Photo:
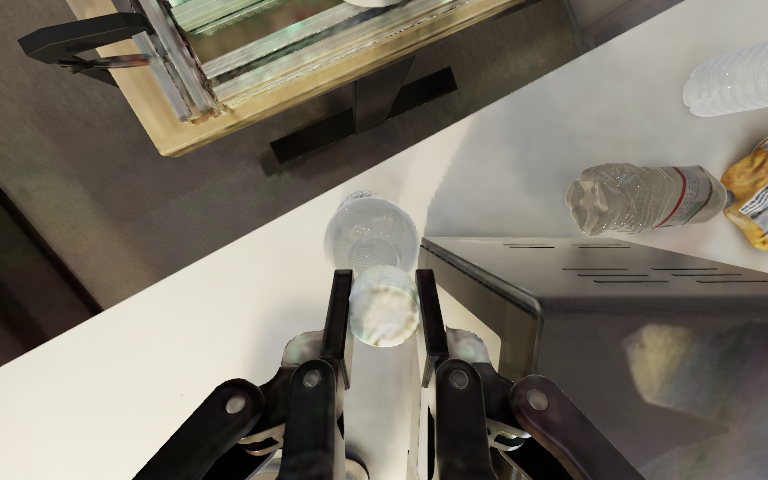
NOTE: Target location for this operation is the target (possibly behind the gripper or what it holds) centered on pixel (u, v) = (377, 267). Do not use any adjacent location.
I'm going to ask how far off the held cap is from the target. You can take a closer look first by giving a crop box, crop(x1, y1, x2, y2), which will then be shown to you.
crop(330, 200, 480, 350)
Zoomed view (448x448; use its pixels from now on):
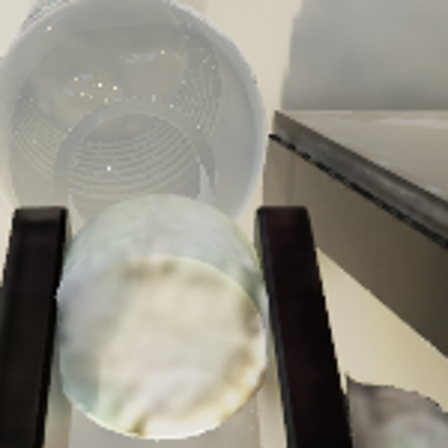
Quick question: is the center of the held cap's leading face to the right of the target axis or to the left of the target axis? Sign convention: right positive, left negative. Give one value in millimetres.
0
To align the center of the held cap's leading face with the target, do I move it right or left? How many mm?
0 mm
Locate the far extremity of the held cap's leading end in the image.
(184, 377)
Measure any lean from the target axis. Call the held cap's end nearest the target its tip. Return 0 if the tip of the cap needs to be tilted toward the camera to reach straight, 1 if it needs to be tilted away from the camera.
1
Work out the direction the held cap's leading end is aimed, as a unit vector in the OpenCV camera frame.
[-0.01, -0.30, 0.95]
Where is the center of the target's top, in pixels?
(140, 200)
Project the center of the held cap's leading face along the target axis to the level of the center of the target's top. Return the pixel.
(140, 212)
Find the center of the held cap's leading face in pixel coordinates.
(160, 290)
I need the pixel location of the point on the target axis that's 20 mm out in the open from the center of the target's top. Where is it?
(151, 240)
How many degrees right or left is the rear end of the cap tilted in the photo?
6° left.
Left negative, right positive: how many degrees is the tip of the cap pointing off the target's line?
6°
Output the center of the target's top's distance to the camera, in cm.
15.0 cm
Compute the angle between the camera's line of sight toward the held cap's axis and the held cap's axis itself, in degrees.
29
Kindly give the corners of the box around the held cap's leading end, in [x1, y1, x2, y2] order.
[57, 194, 263, 379]
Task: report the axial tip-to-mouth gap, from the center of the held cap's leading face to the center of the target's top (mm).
34
